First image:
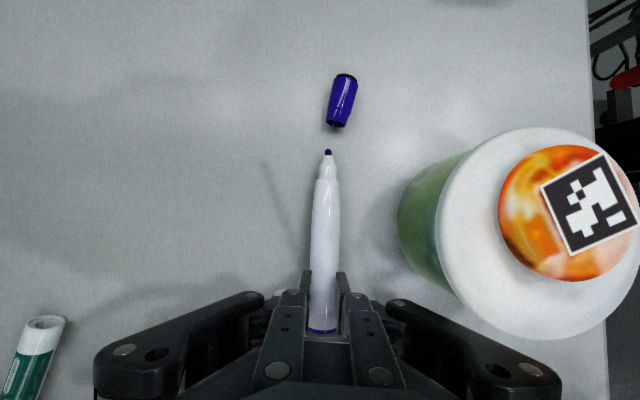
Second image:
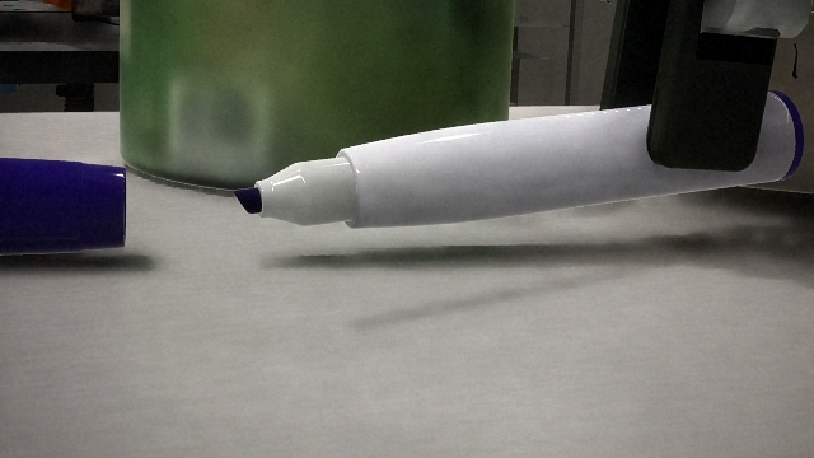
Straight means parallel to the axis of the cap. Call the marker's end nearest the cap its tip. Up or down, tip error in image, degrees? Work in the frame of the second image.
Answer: Down 7°
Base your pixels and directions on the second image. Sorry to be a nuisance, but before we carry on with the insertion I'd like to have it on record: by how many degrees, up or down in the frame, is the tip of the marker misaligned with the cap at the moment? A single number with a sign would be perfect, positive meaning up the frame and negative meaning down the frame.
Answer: -7°
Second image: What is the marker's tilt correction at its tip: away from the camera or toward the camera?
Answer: The tip needs 10° away from the camera.
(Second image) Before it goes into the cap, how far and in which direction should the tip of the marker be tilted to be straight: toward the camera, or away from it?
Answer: 10° away from the camera
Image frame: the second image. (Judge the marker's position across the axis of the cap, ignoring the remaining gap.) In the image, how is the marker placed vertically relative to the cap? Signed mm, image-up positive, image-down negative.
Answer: +2 mm
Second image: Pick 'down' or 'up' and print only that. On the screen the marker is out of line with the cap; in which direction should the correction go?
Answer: down
